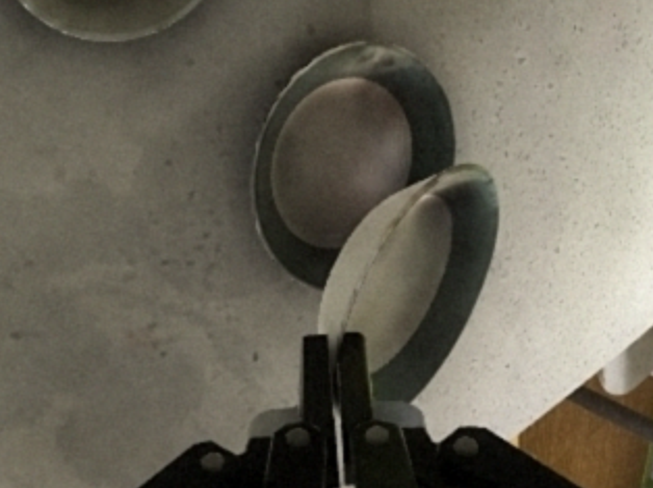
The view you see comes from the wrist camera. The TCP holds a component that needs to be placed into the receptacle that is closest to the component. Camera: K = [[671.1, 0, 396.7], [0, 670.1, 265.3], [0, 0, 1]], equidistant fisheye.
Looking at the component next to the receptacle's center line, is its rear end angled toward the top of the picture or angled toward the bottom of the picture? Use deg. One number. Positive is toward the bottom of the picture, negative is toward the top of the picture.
+2.3
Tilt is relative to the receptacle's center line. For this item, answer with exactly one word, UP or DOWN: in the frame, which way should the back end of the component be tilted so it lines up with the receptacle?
UP
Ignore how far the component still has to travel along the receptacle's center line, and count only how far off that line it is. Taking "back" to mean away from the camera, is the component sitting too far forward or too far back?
too far forward
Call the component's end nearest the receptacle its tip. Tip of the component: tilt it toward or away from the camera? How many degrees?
Away, 18.1°
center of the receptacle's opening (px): (365, 169)
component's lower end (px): (374, 277)
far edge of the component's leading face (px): (411, 284)
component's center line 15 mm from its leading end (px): (413, 296)
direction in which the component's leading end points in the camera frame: [-0.81, -0.39, 0.43]
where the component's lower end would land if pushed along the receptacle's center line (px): (325, 253)
